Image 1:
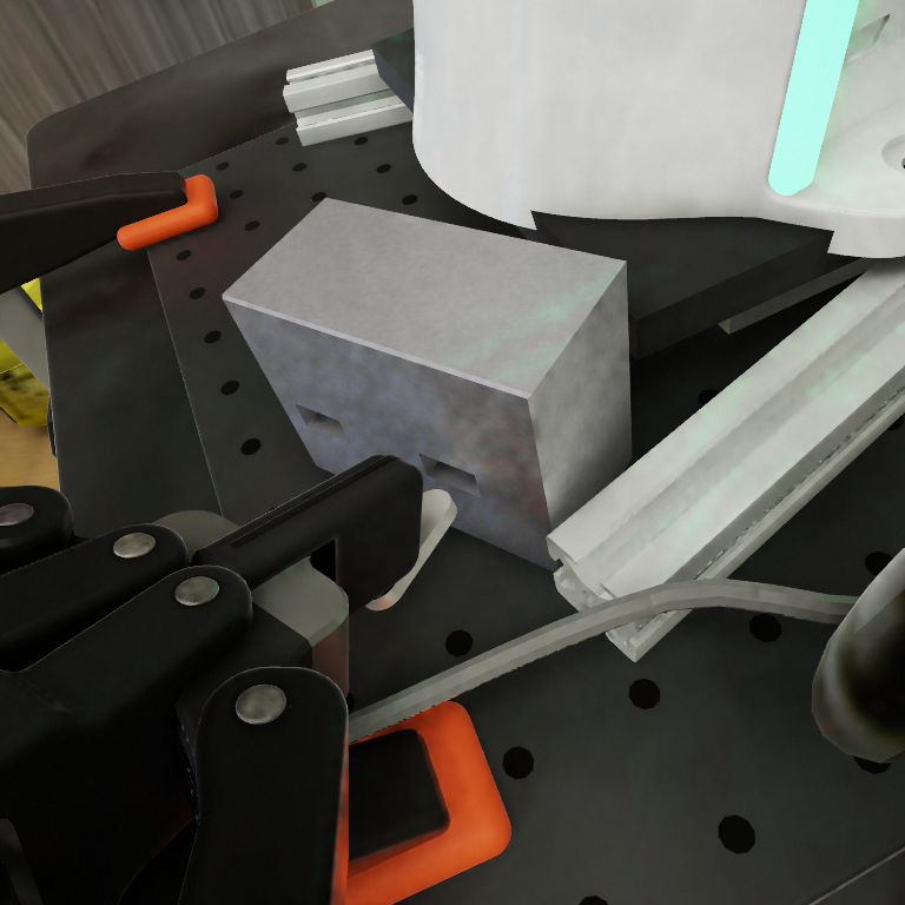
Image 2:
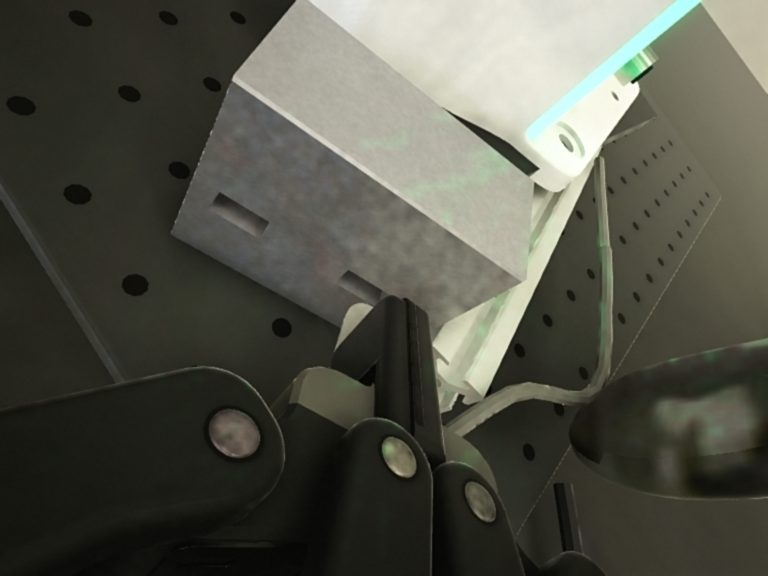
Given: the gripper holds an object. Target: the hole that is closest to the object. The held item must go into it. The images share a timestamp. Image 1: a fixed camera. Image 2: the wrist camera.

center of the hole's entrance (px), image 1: (449, 475)
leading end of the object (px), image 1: (444, 495)
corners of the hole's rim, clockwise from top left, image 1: (418, 452), (474, 475), (481, 497), (427, 475)
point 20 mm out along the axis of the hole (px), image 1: (390, 556)
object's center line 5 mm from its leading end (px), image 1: (430, 514)
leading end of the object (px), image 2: (366, 307)
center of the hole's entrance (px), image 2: (363, 289)
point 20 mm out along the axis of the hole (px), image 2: (339, 360)
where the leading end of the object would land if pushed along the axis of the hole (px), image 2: (371, 292)
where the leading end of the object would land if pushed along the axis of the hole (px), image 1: (457, 476)
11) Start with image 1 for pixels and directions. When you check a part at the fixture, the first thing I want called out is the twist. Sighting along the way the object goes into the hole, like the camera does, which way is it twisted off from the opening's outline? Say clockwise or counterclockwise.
counterclockwise
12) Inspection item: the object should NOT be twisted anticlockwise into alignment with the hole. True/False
True
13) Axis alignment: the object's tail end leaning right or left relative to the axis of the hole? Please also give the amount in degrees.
0°
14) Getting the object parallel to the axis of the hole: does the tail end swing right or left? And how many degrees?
0°
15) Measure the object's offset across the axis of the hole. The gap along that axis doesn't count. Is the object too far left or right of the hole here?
right
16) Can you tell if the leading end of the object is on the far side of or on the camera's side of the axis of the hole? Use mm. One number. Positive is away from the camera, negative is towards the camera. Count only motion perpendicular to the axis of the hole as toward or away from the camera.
-1.6
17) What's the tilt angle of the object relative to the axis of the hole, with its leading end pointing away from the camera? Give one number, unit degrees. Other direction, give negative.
+3
